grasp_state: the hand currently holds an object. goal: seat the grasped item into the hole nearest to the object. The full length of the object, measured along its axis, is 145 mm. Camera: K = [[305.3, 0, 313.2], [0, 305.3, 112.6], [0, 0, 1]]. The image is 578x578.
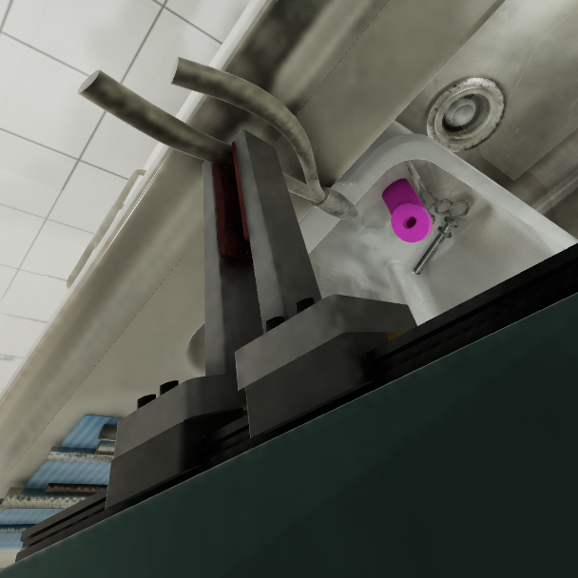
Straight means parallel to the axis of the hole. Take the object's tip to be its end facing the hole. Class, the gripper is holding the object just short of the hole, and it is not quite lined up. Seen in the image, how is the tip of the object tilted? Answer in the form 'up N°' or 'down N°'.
down 14°
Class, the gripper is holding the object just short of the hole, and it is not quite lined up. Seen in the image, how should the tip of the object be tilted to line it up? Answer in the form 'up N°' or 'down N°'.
up 14°
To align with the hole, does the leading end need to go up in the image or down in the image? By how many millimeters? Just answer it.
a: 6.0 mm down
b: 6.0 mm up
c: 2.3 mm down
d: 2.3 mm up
a
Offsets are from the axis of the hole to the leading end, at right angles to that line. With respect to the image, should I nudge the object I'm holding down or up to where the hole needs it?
down
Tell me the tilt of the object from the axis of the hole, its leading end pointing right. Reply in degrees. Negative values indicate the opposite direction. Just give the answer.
7
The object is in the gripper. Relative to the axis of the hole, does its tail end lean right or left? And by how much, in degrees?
7° left
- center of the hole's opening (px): (409, 222)
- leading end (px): (353, 214)
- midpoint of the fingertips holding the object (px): (239, 156)
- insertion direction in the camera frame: [0.48, 0.28, 0.83]
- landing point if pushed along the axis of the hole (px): (408, 215)
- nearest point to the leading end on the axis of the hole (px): (354, 225)
